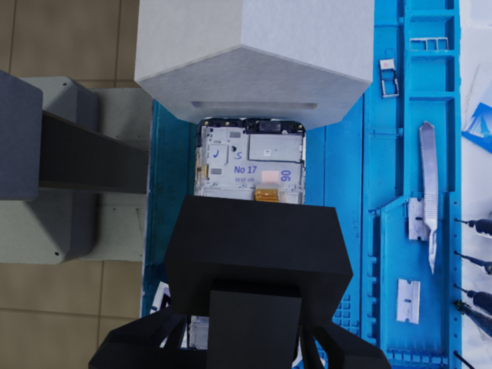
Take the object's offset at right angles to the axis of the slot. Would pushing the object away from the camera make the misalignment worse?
Yes

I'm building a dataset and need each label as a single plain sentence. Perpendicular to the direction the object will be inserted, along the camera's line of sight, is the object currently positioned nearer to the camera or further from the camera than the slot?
It is positioned further from the camera.

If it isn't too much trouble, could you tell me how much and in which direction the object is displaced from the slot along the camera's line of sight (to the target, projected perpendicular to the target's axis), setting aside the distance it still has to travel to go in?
16.9 mm away from the camera
